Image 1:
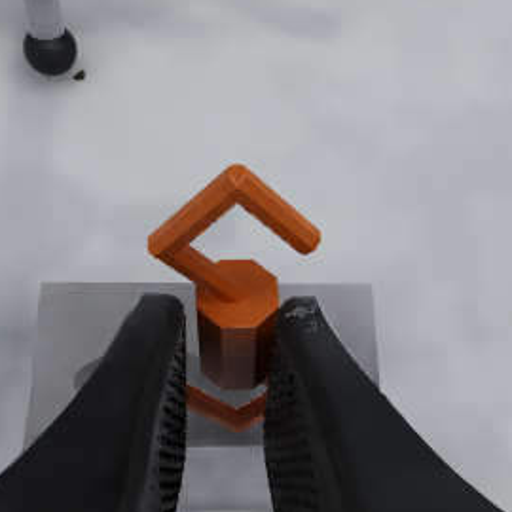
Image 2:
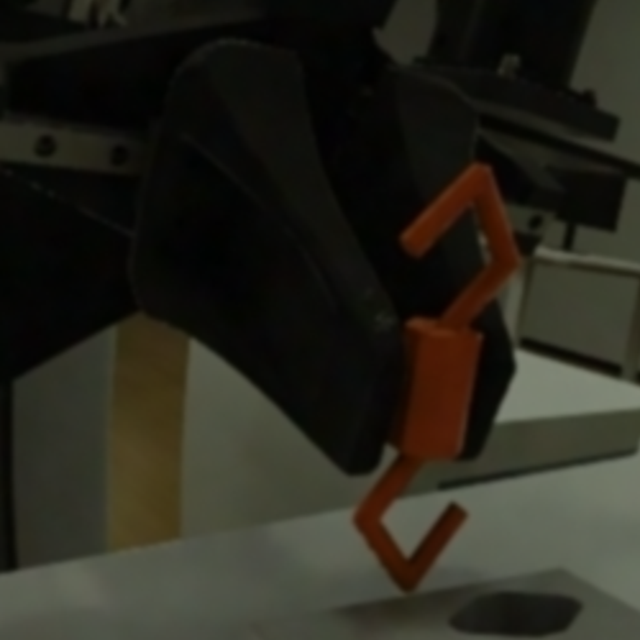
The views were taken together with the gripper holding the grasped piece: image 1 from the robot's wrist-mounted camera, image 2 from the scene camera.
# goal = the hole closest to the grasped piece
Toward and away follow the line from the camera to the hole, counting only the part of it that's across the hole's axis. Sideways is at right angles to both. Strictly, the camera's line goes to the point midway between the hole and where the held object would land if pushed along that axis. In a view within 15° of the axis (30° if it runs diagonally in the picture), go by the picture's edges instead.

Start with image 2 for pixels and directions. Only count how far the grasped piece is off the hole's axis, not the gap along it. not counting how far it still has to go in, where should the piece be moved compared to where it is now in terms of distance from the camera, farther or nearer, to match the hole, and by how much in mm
farther, 1.9 mm

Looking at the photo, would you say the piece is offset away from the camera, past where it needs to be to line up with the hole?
No

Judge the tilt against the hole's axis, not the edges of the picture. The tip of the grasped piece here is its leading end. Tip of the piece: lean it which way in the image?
Right

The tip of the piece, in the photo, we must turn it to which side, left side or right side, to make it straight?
right

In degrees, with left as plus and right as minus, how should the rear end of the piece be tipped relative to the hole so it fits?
+2°

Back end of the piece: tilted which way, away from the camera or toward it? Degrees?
Toward the camera, 3°

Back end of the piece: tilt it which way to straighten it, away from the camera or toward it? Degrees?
Away from the camera, 3°

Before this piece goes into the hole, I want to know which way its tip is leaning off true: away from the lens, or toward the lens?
Away from the lens

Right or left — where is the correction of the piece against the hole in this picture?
Right

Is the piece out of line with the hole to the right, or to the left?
left

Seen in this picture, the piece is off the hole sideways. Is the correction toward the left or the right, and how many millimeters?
Toward the right, 18.6 mm
